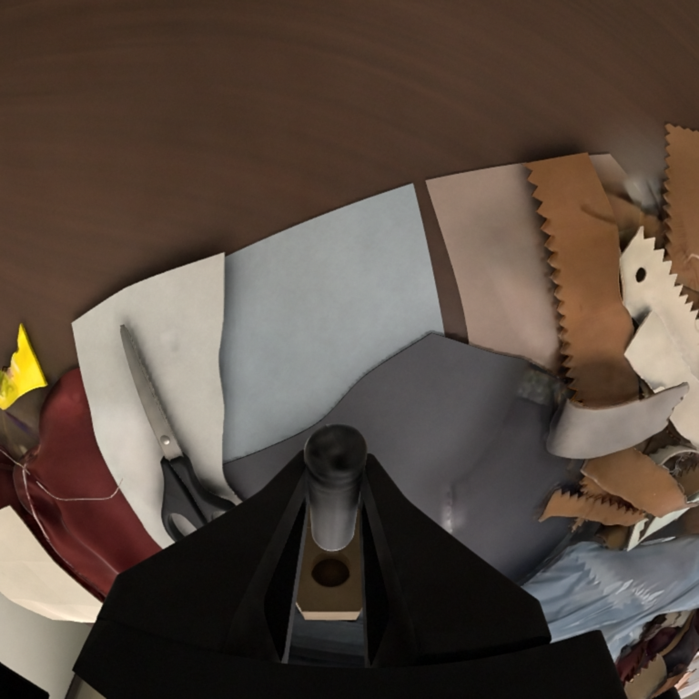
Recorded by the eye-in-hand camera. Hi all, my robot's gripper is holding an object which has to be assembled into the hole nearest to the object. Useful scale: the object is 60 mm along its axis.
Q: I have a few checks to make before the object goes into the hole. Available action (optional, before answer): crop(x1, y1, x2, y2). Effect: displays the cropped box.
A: crop(230, 450, 410, 630)
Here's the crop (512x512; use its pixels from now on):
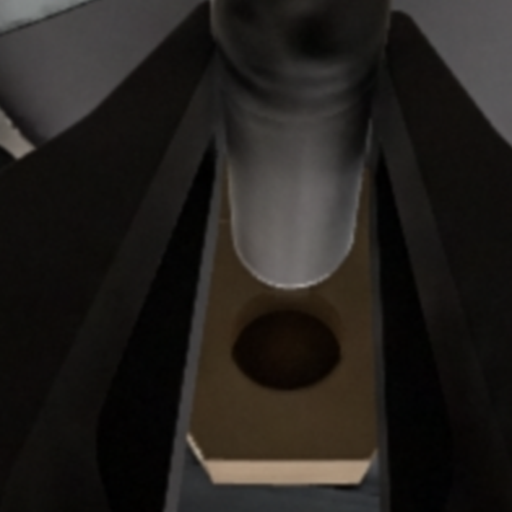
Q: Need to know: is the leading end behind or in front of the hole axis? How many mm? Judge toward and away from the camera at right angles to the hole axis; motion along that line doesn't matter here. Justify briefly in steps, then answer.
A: Leading end at x=291, y=246, hole at x=287, y=337
Gap along the axis ≈ 31.5 mm
Pushed straight in, it lands at x=287, y=311
Its miss has a component of 26.1 px away from the viewer
Scale that way ≈ 5.52 px/mm
Offset = 26.1 / 5.52 = 4.7 mm
So: Behind, 4.7 mm
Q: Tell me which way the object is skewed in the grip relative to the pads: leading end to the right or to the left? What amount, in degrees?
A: 0°
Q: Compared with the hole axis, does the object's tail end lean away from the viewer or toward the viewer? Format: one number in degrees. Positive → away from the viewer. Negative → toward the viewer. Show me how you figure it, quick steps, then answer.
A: If it were straight, the object would be seen about 21° from end-on
It's seen about 25° from end-on
Its tail end leans 25 - 21 = 4° away from the viewer, so its leading end points toward the viewer
So: 4
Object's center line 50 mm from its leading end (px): x=295, y=39
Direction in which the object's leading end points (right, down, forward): [-0.05, 0.81, 0.58]
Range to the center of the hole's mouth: 17.6 cm
